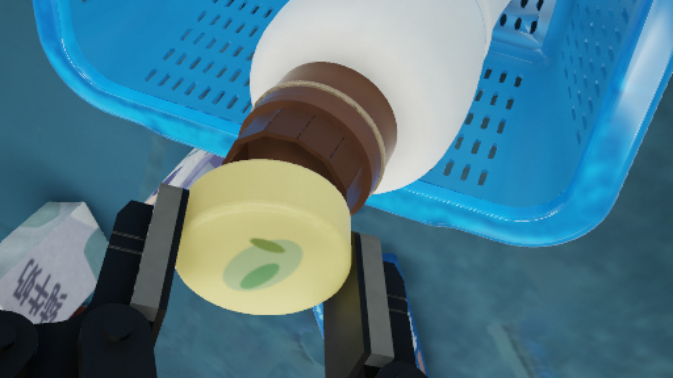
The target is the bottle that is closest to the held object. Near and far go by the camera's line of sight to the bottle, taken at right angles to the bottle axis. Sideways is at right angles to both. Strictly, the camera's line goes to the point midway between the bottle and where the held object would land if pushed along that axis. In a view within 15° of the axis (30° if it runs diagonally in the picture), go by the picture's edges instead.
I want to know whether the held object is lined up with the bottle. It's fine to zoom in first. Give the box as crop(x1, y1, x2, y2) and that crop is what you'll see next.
crop(130, 30, 400, 300)
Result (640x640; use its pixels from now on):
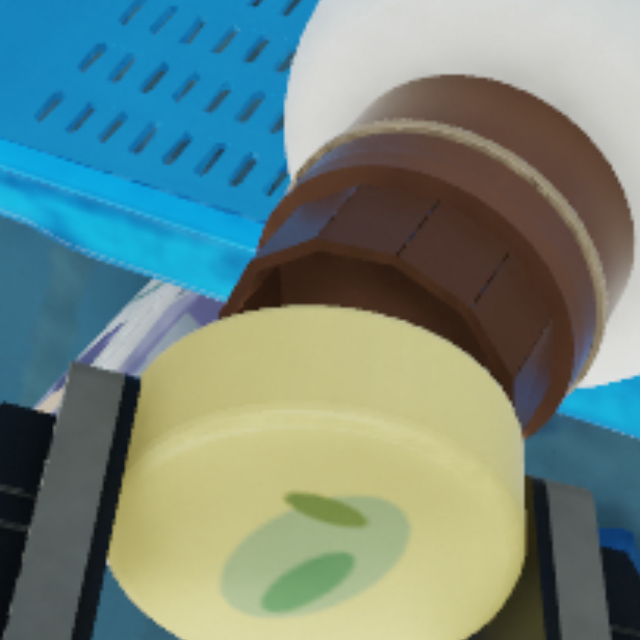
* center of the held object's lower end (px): (324, 443)
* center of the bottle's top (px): (364, 380)
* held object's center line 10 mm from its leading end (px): (317, 519)
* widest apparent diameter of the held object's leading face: 401 px
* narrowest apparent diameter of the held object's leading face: 266 px
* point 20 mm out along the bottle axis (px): (279, 497)
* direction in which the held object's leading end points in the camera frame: [0.00, -0.71, 0.70]
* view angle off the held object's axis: 48°
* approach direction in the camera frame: [0.36, -0.57, 0.74]
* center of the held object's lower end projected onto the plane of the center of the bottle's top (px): (368, 381)
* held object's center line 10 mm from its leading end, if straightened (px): (279, 504)
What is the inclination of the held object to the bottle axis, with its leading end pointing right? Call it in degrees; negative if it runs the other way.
-22
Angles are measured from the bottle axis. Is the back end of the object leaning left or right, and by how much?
Right, 22°
